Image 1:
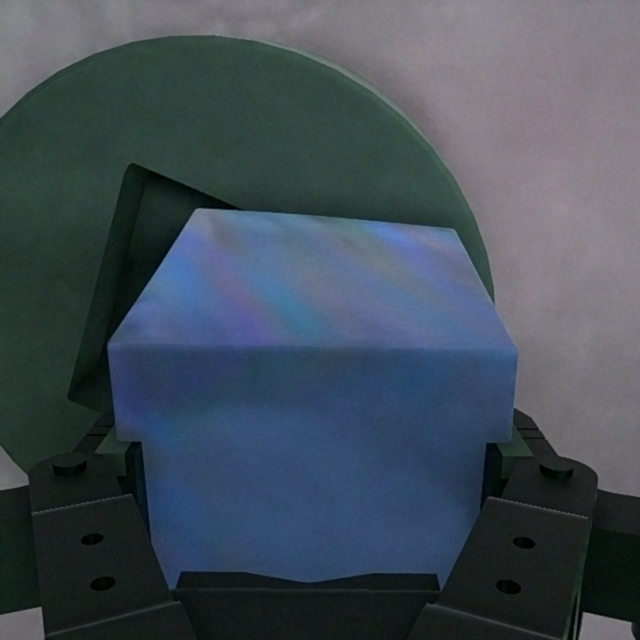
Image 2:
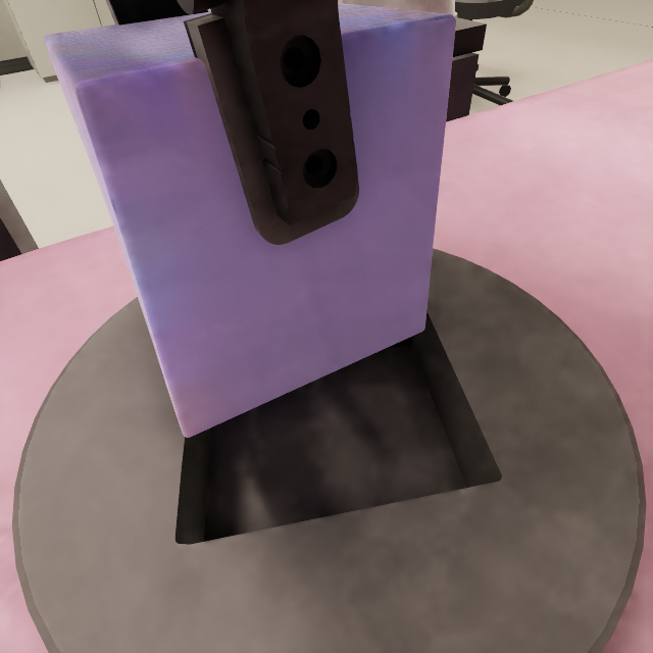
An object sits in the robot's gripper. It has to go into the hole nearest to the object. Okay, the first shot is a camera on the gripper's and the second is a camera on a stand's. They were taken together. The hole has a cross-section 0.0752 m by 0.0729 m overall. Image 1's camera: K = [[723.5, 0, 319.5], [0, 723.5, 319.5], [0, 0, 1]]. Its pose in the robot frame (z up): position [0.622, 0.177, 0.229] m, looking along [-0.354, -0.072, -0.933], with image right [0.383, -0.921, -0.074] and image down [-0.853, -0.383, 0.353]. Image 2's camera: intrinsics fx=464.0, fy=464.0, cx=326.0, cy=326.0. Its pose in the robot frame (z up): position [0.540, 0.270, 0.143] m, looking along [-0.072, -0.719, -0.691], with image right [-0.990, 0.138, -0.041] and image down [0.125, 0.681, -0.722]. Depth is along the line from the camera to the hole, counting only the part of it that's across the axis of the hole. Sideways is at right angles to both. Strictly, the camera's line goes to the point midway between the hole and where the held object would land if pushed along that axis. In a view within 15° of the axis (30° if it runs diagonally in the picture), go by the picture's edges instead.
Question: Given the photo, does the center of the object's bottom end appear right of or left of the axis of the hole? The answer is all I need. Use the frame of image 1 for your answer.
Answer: right
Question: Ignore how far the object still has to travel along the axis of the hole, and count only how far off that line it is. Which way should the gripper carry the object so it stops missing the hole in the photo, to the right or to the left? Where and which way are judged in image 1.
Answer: It should carry it to the left.
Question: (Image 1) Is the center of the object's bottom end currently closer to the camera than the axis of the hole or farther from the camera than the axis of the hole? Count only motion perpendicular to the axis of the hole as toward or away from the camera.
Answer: closer
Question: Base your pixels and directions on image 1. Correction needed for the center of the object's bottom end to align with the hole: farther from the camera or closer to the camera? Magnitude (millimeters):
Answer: farther, 12 mm
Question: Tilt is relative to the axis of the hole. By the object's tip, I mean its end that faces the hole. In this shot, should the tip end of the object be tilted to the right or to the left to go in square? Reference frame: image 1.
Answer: It should be tilted to the right.
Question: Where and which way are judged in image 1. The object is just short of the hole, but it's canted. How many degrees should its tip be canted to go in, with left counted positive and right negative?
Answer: -4°
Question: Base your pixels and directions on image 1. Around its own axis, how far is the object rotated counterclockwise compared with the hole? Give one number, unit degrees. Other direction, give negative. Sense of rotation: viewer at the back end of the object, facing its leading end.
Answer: 19
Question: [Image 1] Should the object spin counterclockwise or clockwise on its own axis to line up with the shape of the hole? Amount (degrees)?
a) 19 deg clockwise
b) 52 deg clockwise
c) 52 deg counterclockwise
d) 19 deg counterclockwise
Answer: a
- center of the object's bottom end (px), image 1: x=321, y=343
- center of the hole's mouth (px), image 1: x=211, y=335
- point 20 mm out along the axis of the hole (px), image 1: x=195, y=364
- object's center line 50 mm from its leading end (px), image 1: x=321, y=436
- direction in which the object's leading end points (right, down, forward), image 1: [0.01, -0.36, 0.93]
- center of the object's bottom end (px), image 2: x=271, y=314
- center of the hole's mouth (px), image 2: x=323, y=390
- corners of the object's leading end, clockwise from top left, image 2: x=136, y=295, x=323, y=236, x=432, y=335, x=185, y=441
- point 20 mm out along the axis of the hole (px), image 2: x=319, y=339
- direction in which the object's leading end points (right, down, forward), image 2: [0.07, 0.76, 0.64]
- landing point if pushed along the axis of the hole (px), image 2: x=272, y=324
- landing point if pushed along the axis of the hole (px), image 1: x=323, y=337
